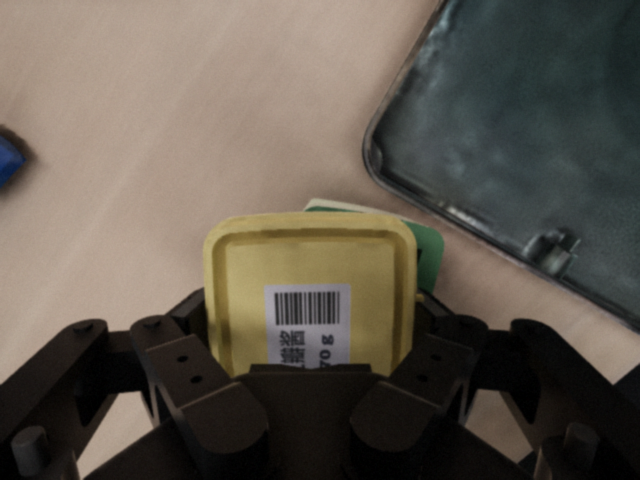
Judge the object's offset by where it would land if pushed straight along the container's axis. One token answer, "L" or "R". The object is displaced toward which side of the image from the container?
L
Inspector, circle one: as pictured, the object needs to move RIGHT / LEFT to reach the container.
Right
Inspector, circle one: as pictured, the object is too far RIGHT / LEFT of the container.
Left
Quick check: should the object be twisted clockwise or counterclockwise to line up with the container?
clockwise
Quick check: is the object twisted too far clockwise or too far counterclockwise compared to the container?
counterclockwise
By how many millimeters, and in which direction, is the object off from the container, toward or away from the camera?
7.7 mm toward the camera
